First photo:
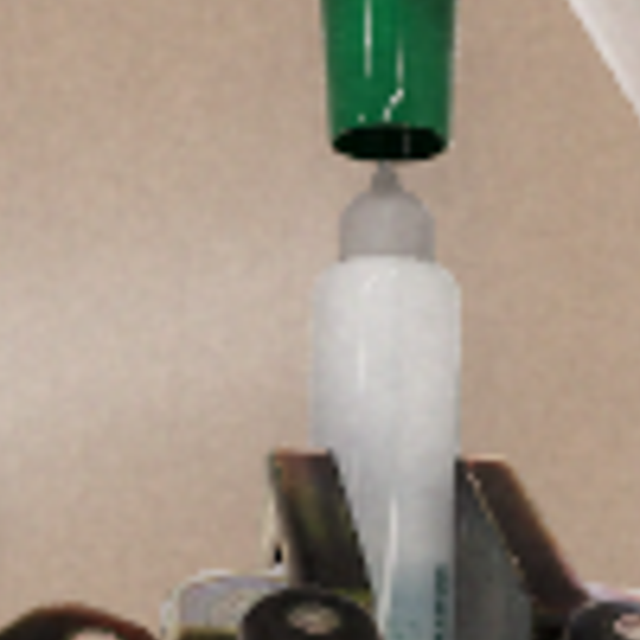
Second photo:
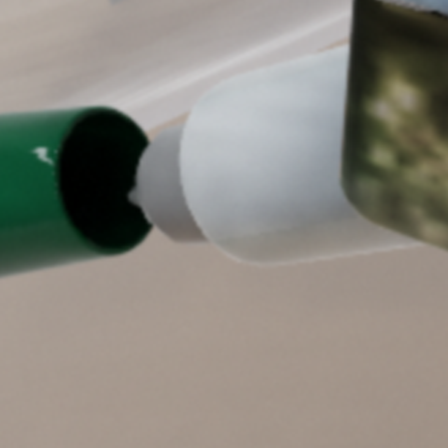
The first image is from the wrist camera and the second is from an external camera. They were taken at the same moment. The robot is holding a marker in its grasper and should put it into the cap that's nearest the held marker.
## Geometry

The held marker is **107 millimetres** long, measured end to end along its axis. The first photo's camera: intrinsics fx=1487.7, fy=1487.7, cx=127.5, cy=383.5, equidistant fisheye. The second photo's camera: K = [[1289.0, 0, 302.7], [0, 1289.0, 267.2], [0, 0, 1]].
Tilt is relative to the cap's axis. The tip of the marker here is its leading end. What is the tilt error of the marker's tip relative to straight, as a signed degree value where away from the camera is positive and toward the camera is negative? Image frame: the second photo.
+3°
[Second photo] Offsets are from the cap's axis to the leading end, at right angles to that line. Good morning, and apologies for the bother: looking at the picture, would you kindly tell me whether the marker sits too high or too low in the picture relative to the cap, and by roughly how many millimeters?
Too low, by 2 mm
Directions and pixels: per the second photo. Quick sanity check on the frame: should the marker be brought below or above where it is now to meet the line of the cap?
Above
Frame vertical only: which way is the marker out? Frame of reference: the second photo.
Toward the bottom
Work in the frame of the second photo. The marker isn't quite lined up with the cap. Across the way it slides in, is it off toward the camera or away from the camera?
away
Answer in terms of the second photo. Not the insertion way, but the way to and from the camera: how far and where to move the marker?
1 mm closer to the camera
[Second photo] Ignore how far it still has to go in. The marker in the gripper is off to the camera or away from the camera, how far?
Away from the camera, 1 mm.
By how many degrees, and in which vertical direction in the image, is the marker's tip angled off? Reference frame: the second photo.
3° down
